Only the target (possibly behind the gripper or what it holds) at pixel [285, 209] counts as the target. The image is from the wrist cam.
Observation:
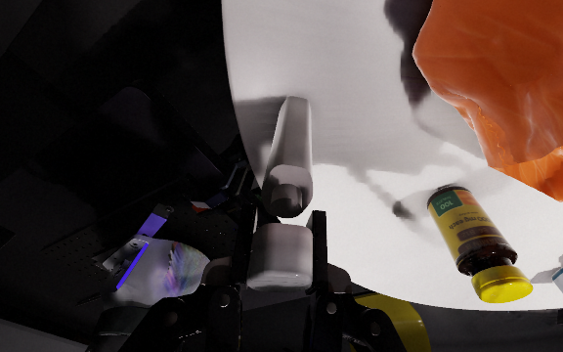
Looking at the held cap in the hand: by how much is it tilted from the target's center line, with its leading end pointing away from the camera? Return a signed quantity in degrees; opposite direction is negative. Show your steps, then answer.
If it were straight, the held cap would be seen about 57° from end-on
It's seen about 72° from end-on
Its back end leans 72 - 57 = 15° farther from the camera, so its leading end points closer to the camera
Answer: -15
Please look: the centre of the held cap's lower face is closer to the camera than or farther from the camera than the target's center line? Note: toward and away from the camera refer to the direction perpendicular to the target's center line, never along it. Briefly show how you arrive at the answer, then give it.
Leading end at (282, 240), target at (285, 209)
Gap along the axis ≈ 19.0 mm
Pushed straight on, it lands at (284, 211)
Its miss has a component of 2.1 px farther from the camera
Scale that way ≈ 1.15 px/mm
Offset = 2.1 / 1.15 = 1.8 mm
Answer: farther
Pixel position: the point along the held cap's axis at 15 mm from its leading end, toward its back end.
(279, 271)
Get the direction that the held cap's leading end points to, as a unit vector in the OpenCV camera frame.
[0.03, -0.81, 0.58]
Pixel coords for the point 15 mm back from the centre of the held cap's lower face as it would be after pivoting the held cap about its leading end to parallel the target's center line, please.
(279, 268)
